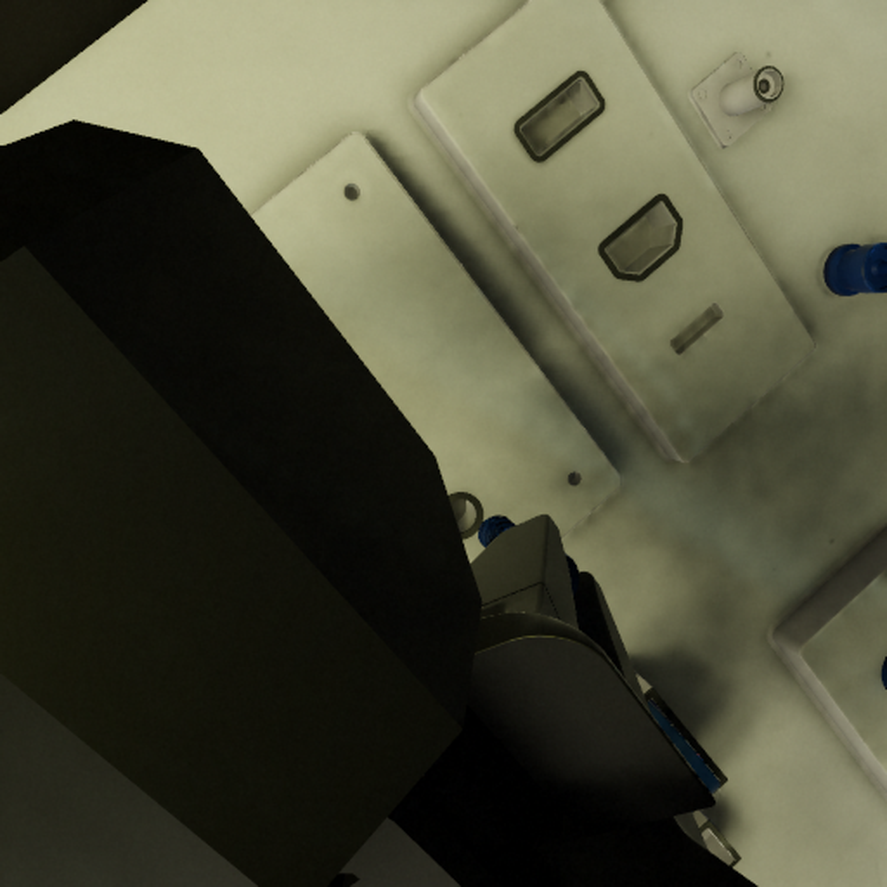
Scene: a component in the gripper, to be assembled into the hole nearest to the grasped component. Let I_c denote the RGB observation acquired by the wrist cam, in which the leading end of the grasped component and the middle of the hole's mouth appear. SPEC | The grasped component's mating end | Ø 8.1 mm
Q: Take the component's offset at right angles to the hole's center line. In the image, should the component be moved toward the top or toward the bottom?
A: Bottom

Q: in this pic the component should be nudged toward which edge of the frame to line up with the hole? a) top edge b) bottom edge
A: b

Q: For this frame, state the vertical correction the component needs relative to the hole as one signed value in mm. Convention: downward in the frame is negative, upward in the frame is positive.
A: -3.8 mm
